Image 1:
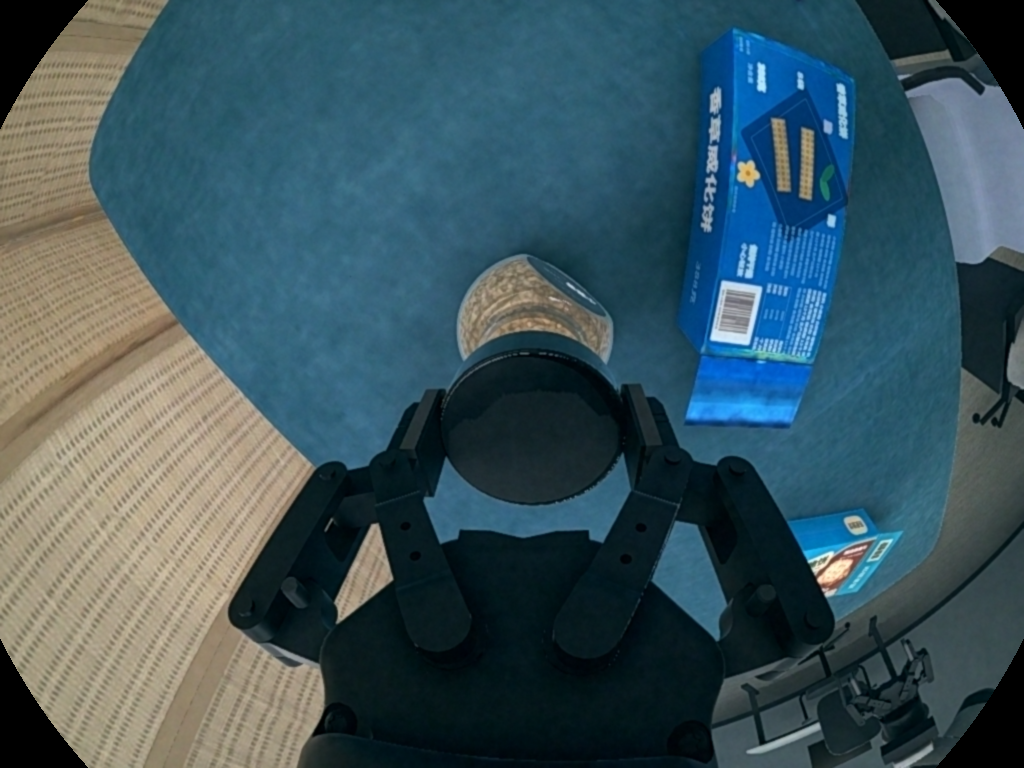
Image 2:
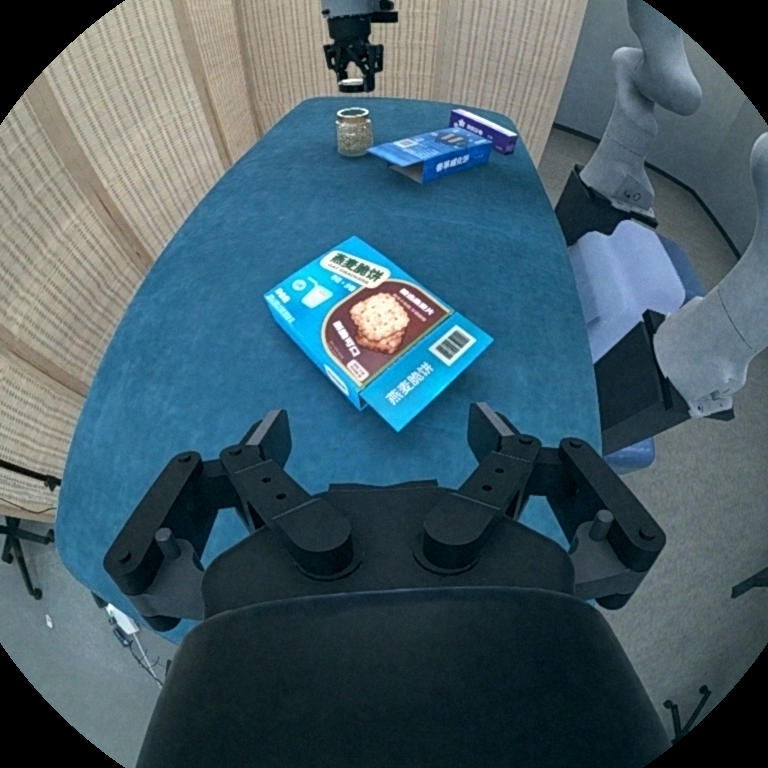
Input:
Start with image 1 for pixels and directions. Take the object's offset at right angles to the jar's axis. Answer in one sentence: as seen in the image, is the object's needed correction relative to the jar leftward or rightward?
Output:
Its needed correction is leftward.
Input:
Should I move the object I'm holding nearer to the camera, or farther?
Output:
I should move it farther.
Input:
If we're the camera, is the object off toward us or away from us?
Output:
toward us
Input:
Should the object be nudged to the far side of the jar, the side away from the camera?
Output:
Yes
